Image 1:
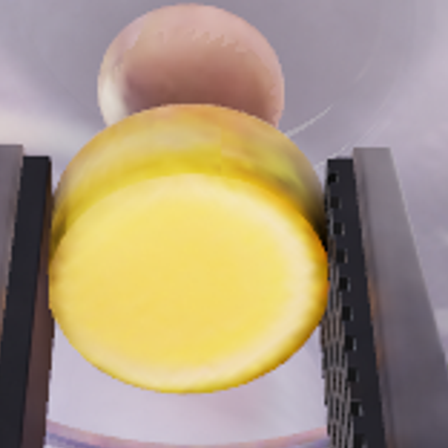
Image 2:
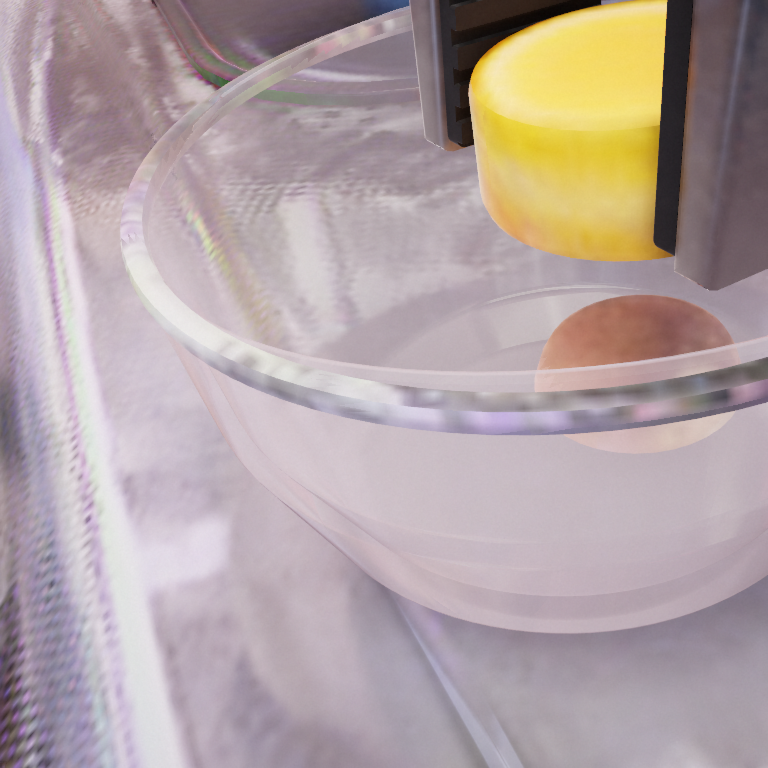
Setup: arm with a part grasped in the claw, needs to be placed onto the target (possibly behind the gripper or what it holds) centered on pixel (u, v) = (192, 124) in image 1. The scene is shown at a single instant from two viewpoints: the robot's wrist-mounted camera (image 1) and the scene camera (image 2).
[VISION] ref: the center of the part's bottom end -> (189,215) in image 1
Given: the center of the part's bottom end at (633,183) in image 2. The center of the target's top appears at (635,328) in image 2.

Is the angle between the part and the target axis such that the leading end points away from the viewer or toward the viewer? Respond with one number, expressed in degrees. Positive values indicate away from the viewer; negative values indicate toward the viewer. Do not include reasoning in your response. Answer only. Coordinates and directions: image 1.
3

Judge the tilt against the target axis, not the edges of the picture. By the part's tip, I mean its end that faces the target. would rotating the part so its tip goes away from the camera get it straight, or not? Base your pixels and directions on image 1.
no

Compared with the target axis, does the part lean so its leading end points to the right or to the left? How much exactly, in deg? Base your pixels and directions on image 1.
0°

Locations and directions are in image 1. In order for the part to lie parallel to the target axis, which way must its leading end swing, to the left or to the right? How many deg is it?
0°
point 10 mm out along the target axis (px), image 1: (191,170)
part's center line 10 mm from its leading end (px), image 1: (188,266)
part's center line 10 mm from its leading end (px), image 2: (628,96)
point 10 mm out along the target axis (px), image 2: (635,256)
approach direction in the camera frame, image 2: [0.15, 0.78, 0.61]
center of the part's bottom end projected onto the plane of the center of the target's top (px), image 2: (633,329)
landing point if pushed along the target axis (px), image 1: (192,122)
